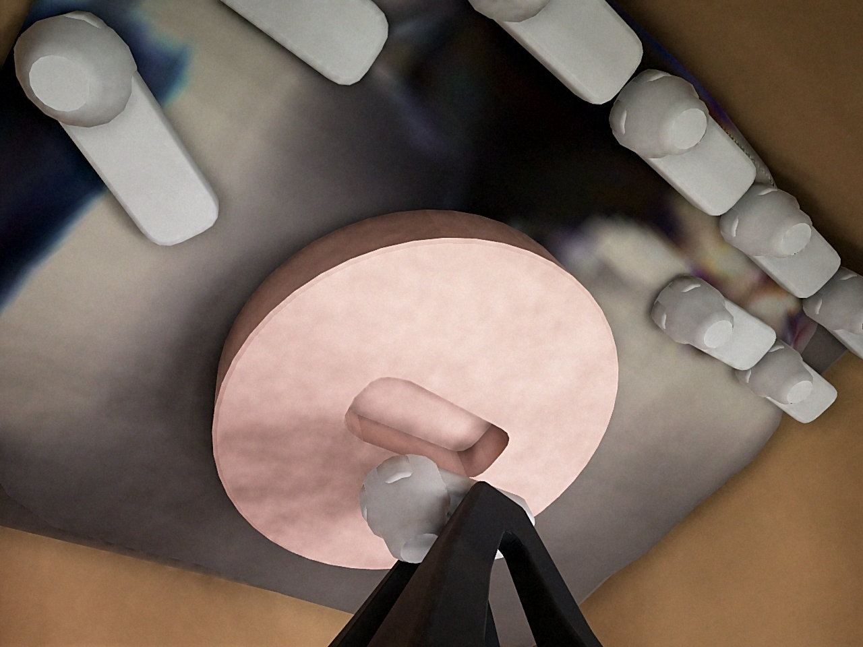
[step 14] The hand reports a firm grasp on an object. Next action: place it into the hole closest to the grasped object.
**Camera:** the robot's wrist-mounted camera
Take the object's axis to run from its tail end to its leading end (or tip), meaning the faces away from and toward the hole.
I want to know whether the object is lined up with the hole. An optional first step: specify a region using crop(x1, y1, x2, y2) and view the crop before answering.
crop(310, 320, 620, 630)
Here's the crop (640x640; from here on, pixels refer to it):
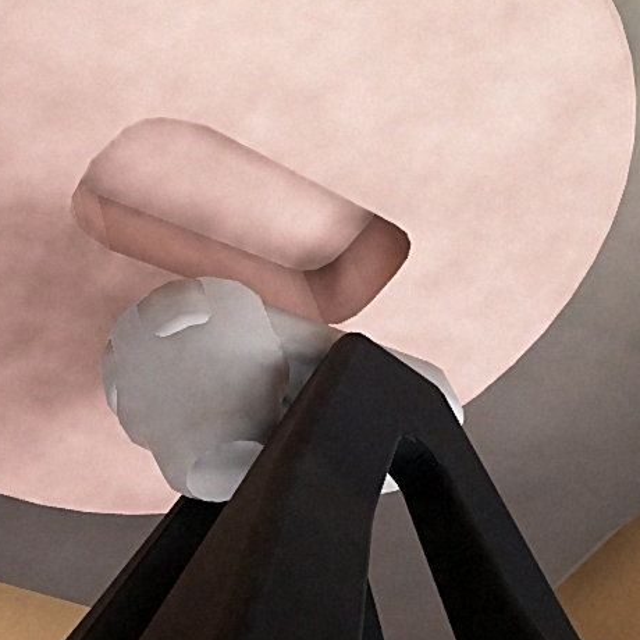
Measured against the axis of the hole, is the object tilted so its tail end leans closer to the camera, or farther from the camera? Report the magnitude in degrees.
farther, 1.6°
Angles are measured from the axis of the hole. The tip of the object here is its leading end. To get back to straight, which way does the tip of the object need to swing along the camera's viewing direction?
Away from the camera
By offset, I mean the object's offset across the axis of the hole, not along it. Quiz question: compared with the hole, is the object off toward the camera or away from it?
Away from it
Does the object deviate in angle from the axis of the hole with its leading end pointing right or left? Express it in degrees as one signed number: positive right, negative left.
-1.4
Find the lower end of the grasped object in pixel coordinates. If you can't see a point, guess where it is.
(278, 364)
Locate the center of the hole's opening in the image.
(248, 228)
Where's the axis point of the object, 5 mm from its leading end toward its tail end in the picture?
(291, 397)
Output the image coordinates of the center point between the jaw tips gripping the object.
(337, 406)
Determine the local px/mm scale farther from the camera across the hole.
5.7
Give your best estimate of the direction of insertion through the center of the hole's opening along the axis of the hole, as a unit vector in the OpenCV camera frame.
[-0.24, -0.50, 0.83]
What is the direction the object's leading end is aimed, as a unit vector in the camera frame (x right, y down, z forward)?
[-0.27, -0.51, 0.81]
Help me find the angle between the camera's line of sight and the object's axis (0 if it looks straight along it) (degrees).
50.5°
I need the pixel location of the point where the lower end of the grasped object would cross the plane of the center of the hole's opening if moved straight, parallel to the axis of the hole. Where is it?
(238, 252)
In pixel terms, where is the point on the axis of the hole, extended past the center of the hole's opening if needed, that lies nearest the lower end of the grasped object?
(289, 339)
